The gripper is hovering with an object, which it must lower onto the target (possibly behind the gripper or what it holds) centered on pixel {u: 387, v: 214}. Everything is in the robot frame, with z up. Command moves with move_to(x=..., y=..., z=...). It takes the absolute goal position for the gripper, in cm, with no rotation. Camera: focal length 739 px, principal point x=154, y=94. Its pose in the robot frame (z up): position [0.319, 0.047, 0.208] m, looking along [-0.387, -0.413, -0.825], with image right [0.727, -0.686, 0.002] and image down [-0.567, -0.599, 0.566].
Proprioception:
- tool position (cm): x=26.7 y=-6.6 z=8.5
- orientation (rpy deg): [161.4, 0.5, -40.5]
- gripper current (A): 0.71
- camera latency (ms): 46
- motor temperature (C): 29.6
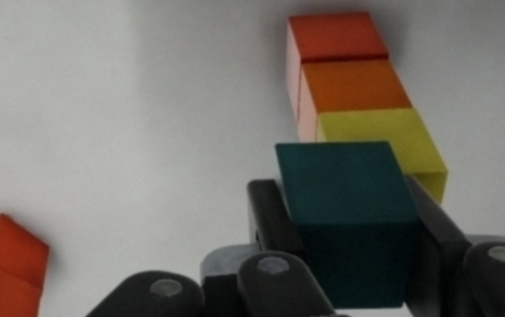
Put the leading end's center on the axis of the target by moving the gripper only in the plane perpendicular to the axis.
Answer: move_to(x=27.1, y=-8.6, z=8.5)
